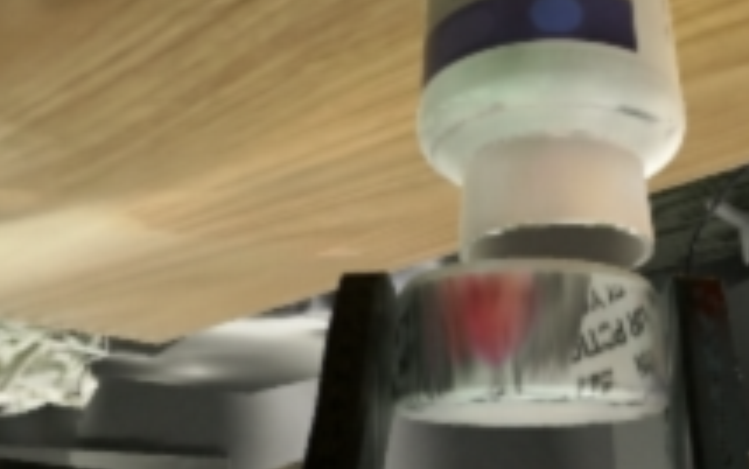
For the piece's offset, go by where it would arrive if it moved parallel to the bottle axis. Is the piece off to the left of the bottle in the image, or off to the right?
It's off to the left.

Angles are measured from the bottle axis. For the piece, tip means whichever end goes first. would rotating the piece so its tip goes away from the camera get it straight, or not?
yes

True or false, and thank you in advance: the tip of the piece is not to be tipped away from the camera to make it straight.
False
